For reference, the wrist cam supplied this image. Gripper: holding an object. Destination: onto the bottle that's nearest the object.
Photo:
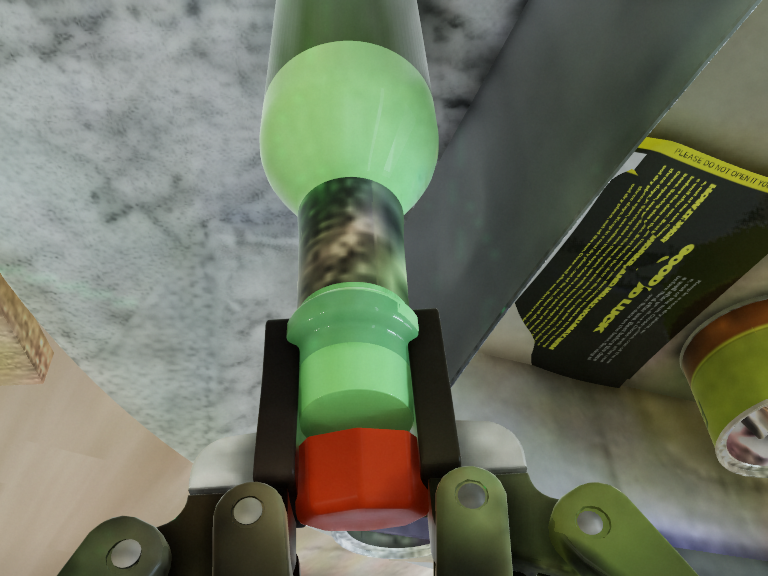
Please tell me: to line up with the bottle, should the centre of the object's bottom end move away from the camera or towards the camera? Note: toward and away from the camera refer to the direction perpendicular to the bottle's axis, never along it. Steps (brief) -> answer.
Leading end at (359, 446), bottle at (356, 423)
Gap along the axis ≈ 3.7 mm
Pushed straight on, it lands at (359, 430)
Its miss has a component of 7.0 px away from the camera
Scale that way ≈ 2.93 px/mm
Offset = 7.0 / 2.93 = 2.4 mm
=> towards

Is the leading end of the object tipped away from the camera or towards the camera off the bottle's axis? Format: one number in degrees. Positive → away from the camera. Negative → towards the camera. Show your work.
If it were straight, the object would be seen about 58° from end-on
It's seen about 74° from end-on
Its back end leans 74 - 58 = 16° away from the camera, so its leading end points towards the camera
=> -16

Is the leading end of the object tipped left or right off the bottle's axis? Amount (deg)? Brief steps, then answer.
Leading end at (359, 446)
10 mm back along its center line: (362, 500)
If it were straight, that would be at (360, 495)
The difference has a component of 1.6 px right
At about 5.56 px/mm, that's 1.6 / 5.56 = 0.3 mm
Its back end leans asin(0.3 / 10) = 2° that way, so its leading end points left
=> 2 degrees left

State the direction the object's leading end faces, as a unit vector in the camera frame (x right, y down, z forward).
[-0.07, -0.88, 0.47]
